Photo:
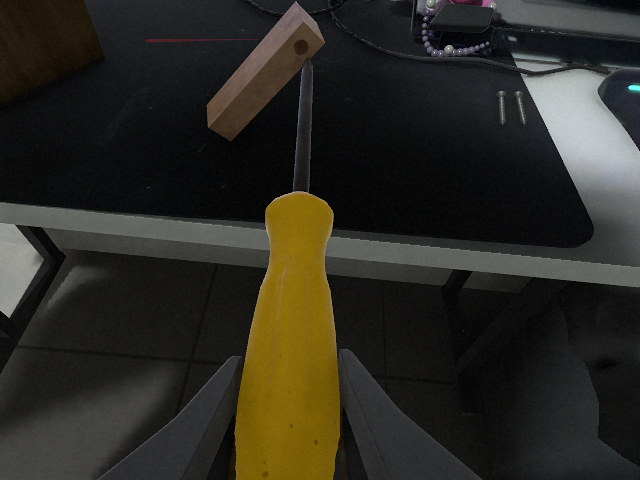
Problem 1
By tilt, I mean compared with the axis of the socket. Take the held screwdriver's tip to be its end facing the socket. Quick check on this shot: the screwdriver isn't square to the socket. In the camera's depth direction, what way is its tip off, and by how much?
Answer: Away from the camera, 4°

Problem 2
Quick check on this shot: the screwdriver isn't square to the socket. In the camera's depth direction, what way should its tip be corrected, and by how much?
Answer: Toward the camera, 4°

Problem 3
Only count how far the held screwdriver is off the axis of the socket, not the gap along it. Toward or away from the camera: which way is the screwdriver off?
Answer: Away from the camera

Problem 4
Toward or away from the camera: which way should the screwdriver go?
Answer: Toward the camera

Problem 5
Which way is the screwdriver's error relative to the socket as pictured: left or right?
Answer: Right

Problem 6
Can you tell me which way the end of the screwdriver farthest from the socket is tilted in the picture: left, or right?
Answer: Left

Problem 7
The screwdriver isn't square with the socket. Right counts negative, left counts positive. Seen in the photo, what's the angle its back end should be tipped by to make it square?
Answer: -11°
